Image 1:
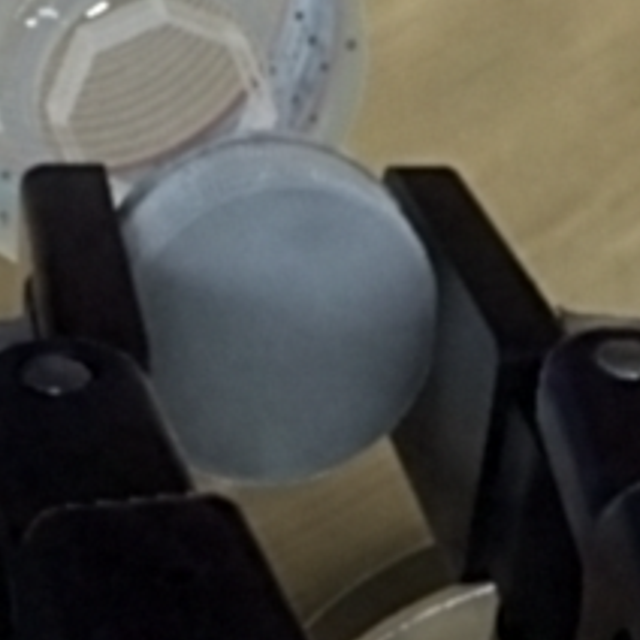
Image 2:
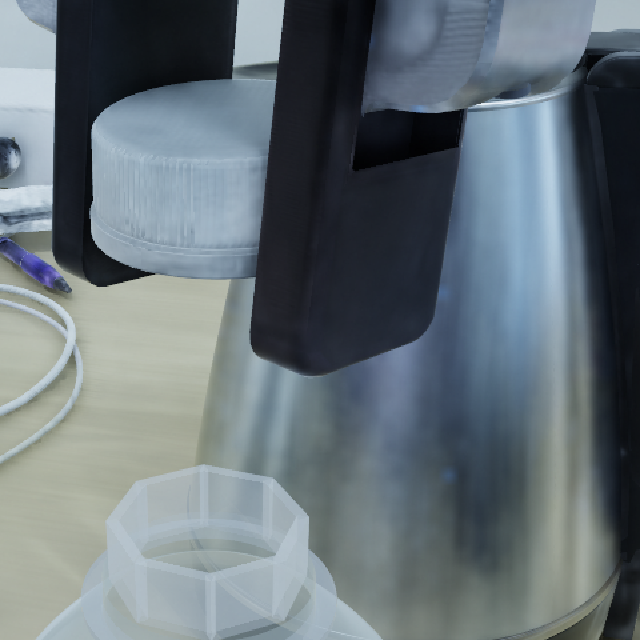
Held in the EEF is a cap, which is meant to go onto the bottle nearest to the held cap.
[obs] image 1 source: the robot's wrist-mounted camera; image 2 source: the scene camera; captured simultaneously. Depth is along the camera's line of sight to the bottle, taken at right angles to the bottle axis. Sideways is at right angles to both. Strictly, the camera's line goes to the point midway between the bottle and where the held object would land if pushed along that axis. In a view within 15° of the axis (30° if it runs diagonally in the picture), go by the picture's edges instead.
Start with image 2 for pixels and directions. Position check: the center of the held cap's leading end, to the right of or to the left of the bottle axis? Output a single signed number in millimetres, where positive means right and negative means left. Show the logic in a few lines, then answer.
Leading end at (224, 225), bottle at (206, 518)
Gap along the axis ≈ 33.3 mm
Pushed straight on, it lands at (225, 484)
Its miss has a component of 18.8 px right
Scale that way ≈ 8.49 px/mm
Offset = 18.8 / 8.49 = 2.2 mm
So: 2.2
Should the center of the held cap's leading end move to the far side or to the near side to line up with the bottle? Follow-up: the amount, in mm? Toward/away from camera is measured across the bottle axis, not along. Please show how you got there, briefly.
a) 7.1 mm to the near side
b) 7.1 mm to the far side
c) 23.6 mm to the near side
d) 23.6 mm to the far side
Image 2: leading end at (224, 225), bottle at (206, 518)
Image 1: leading end at (253, 288), bottle at (166, 120)
Let g be the gap along the axis, d the offset away from image 2's camera, and s the offset to the right in image 2
s ≈ 2.2 mm
In image 2 it looks 31.4 mm out along the axis: 0.82 g + 0.57 d - 0.01 s = 31.4
In image 1 it looks 16.5 mm out along the axis: 0.28 g + 0.93 d + 0.24 s = 16.5
Solving: g = 33.4 mm, d = 7.1 mm
So: a
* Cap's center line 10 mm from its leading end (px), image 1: (274, 327)
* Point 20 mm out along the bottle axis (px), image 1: (194, 173)
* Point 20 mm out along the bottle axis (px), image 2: (205, 366)
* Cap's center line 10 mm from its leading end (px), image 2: (223, 134)
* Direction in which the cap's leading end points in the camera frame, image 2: [0.07, 0.86, 0.51]
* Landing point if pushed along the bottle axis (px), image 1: (196, 183)
